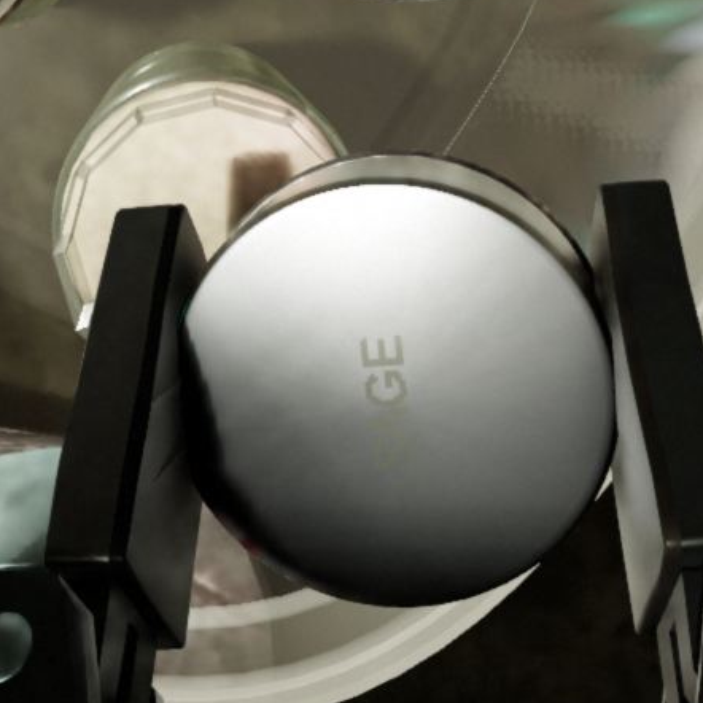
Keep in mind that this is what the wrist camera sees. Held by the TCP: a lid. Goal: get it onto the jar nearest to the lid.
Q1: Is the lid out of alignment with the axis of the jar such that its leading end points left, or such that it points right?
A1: Right
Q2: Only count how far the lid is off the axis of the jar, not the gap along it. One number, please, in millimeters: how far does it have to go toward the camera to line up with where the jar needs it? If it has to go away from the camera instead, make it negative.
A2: +13.2 mm
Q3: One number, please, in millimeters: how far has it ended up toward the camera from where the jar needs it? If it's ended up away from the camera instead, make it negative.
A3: -13.2 mm
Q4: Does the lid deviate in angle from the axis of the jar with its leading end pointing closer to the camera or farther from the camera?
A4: Farther
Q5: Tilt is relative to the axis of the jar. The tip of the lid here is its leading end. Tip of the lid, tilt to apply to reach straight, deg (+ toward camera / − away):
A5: 6°
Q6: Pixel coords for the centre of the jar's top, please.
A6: (214, 252)
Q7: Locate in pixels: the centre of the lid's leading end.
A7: (399, 354)
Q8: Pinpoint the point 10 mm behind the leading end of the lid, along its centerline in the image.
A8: (391, 387)
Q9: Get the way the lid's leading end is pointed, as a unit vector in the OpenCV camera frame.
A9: [0.12, -0.19, 0.97]
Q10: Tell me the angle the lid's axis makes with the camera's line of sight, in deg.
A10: 19 deg
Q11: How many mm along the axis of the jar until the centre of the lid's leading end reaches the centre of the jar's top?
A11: Hard to tell from nearly end-on: roughly 12 to 27 mm. A side view would settle it.
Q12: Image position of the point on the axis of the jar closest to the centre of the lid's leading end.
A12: (220, 295)
